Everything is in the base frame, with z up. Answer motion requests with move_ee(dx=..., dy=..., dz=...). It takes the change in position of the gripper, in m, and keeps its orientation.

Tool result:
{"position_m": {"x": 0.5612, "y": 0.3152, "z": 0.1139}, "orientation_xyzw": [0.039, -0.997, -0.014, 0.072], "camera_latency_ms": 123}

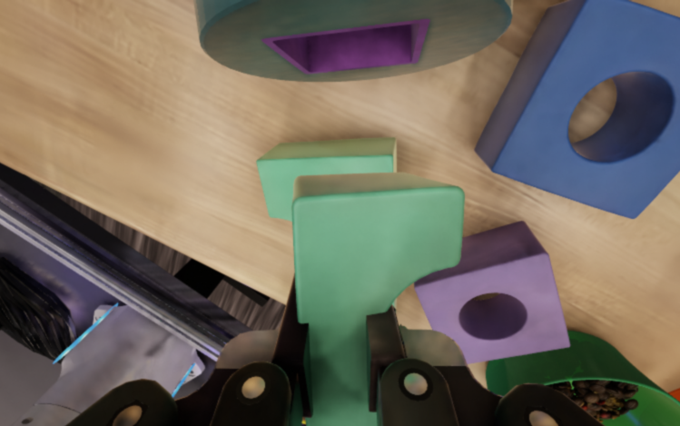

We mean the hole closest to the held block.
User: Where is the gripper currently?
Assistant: {"x": 0.5612, "y": 0.3152, "z": 0.1139}
